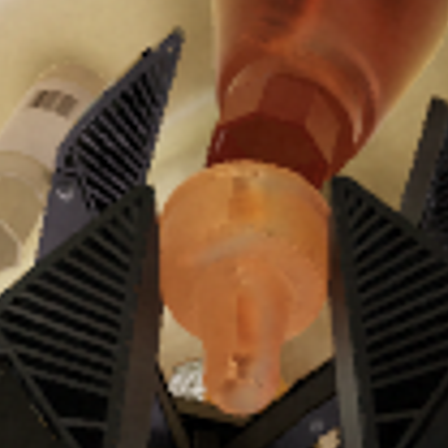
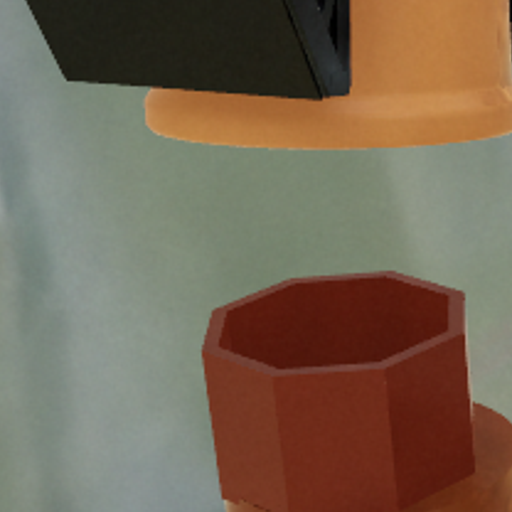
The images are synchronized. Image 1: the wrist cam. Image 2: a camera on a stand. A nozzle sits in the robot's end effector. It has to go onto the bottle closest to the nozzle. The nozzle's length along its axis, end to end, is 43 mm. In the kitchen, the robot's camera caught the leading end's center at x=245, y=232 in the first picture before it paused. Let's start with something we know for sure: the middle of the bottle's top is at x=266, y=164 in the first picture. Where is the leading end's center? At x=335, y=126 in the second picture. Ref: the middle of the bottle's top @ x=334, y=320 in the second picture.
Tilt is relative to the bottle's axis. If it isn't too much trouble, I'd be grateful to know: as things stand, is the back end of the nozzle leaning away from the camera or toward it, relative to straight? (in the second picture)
Away
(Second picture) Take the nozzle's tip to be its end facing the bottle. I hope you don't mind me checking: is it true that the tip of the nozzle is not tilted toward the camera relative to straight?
No
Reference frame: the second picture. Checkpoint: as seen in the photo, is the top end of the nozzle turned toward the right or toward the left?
right
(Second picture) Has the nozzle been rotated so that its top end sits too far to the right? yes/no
yes
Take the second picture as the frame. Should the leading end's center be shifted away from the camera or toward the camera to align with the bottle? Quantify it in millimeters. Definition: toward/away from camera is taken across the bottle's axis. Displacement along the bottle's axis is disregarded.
Away, 2 mm
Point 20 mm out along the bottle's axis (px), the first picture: x=244, y=228
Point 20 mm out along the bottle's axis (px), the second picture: x=312, y=104
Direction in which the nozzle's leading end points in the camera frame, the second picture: [0.00, 0.96, 0.29]
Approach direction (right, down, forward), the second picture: [0.09, 0.88, 0.46]
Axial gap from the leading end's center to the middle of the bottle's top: 18 mm
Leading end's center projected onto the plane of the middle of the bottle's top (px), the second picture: x=355, y=324
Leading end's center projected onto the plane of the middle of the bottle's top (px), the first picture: x=265, y=174
